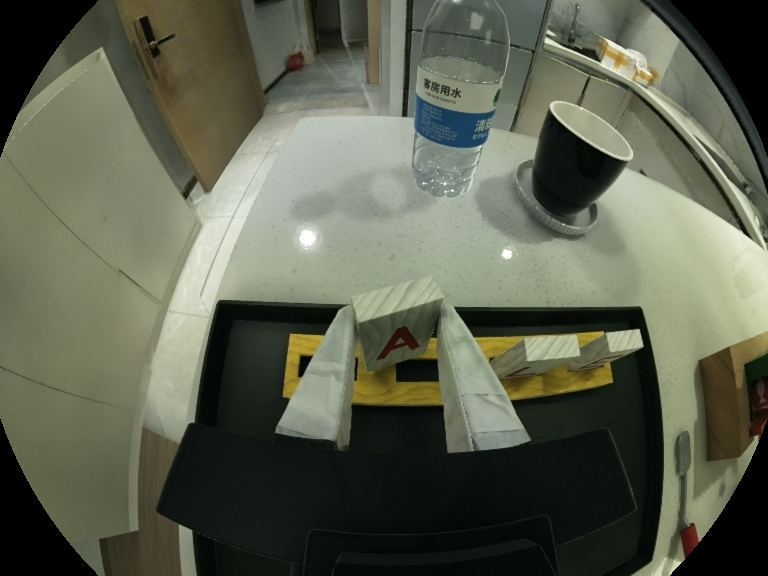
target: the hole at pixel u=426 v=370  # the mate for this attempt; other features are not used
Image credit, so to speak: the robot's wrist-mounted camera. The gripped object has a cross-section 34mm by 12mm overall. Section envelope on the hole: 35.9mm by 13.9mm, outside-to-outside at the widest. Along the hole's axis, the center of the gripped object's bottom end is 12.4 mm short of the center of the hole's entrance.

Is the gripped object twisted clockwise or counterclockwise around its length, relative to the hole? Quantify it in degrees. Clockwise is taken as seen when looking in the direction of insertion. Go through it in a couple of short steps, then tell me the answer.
Across its leading end, its midline runs from [363, 362] to [422, 344]
Matched to the hole, that would run from [362, 353] to [424, 353]
So it's rolled about 20° counterclockwise
Final answer: 20° counterclockwise
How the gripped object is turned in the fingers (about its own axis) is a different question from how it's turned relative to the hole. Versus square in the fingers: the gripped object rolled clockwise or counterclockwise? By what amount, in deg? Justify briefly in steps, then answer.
Across its leading end, its midline runs from [363, 362] to [422, 344]
Square in the fingers, that would run from [362, 352] to [424, 354]
So it's rolled about 20° counterclockwise
Final answer: 20° counterclockwise
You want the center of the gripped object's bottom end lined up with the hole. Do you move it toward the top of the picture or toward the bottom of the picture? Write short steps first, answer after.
Leading end at [393, 353], hole at [426, 370]
Gap along the axis ≈ 12.4 mm
Pushed straight in, it lands at [392, 358]
Its miss has a component of 12.1 px toward the top of the picture
Scale that way ≈ 1.66 px/mm
Offset = 12.1 / 1.66 = 7.3 mm
Final answer: down
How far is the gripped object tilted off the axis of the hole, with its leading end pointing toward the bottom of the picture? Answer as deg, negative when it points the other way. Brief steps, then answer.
Leading end at [393, 353]
50 mm back along its center line: [397, 305]
If it were straight, that would be at [397, 322]
The difference has a component of 17.1 px toward the top of the picture
At about 2.42 px/mm, that's 17.1 / 2.42 = 7.1 mm
Its top leans asin(7.1 / 50) = 8° that way, so its leading end points toward the bottom of the picture
Final answer: 8
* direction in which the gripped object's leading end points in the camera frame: [0.00, 0.58, 0.81]
